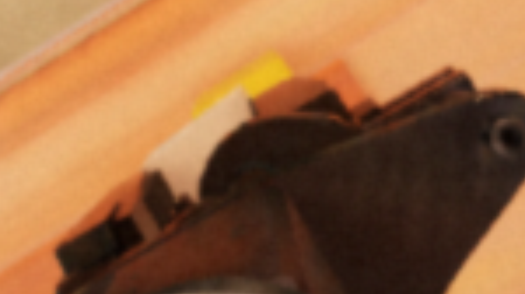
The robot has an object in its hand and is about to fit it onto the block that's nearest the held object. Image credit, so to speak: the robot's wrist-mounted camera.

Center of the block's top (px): (264, 131)
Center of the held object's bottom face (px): (230, 166)
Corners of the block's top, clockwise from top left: (189, 113), (280, 55), (340, 149), (247, 207)
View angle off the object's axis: 14°
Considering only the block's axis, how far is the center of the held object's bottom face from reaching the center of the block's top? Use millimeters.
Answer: Unclear from nearly end-on: about 4 to 24 mm. A look from the side would settle it.
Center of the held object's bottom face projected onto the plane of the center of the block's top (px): (230, 149)
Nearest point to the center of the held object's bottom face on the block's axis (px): (268, 146)
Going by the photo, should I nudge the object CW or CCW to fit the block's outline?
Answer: Nudge it 5° CW.
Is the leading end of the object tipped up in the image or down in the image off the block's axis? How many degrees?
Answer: Unclear from this view: probably between 19° up and 18° down. A closer look or another angle would help.
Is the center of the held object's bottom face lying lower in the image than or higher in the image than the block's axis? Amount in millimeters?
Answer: 5.0 mm lower
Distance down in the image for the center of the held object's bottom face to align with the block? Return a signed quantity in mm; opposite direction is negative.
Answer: -5.0
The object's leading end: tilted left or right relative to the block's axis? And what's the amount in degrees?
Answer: Hard to tell from this view: probably between 10° left and 26° right. I'd look again from closer, or from another side.
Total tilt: 1°
